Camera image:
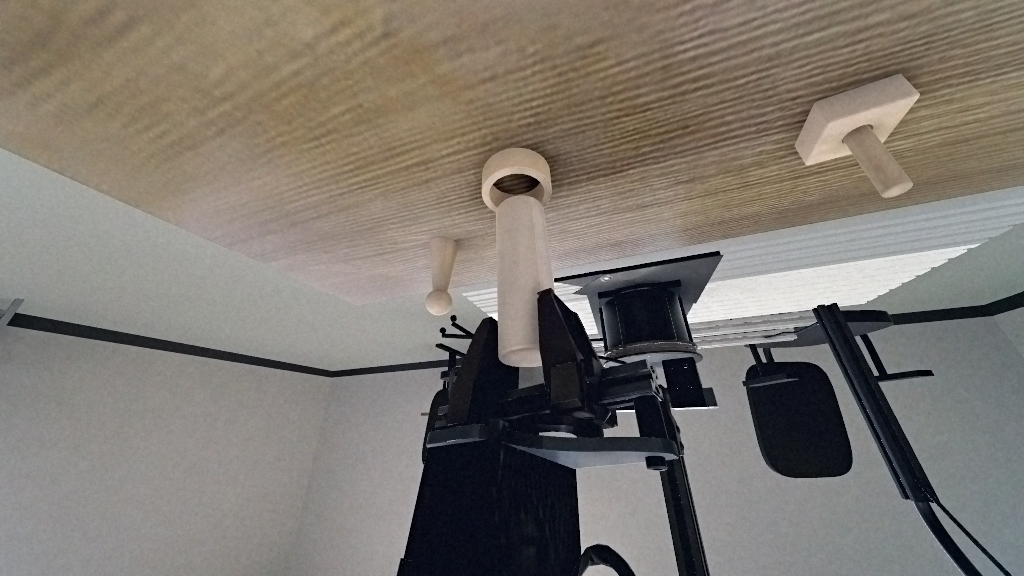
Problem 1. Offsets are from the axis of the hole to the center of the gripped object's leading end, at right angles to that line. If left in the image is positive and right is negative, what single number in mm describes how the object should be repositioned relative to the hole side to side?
+1.4 mm
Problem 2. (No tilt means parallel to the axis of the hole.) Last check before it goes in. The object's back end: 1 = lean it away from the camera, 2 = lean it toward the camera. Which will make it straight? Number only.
1
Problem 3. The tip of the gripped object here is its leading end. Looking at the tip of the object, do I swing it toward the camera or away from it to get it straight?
Toward
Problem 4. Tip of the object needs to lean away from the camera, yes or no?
No
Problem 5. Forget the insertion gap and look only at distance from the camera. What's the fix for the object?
Move it toward the camera.
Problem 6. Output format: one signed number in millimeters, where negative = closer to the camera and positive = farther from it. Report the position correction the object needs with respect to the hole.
-10.4
